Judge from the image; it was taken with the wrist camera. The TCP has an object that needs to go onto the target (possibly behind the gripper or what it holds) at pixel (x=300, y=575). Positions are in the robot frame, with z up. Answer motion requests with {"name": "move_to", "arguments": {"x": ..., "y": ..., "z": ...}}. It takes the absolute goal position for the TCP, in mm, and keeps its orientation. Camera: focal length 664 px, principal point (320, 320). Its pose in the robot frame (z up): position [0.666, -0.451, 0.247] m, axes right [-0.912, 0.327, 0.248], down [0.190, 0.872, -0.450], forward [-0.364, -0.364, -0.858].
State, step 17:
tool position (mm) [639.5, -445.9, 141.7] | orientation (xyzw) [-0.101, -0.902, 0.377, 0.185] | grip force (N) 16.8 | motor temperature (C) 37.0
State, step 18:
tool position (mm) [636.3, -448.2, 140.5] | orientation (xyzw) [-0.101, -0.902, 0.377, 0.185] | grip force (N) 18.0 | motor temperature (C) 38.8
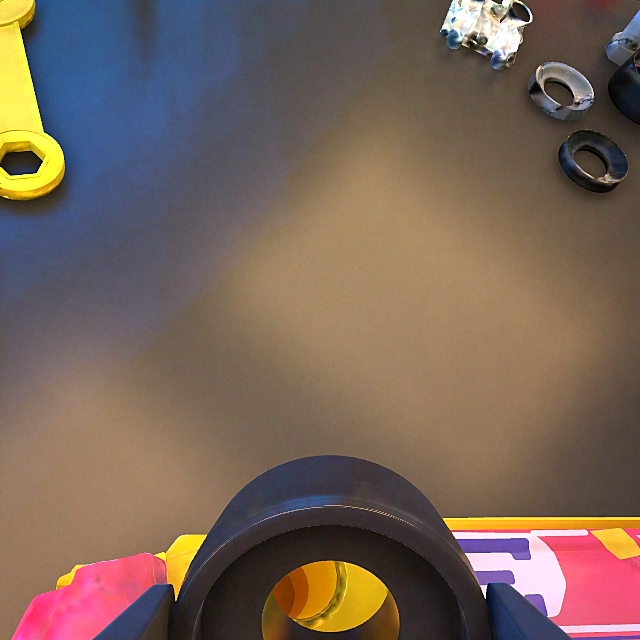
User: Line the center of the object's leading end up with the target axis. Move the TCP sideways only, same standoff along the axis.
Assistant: {"name": "move_to", "arguments": {"x": 636.2, "y": -450.4, "z": 140.5}}
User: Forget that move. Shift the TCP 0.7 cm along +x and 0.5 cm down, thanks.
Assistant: {"name": "move_to", "arguments": {"x": 643.3, "y": -448.2, "z": 135.5}}
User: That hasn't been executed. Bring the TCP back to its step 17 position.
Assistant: {"name": "move_to", "arguments": {"x": 639.5, "y": -445.9, "z": 141.7}}
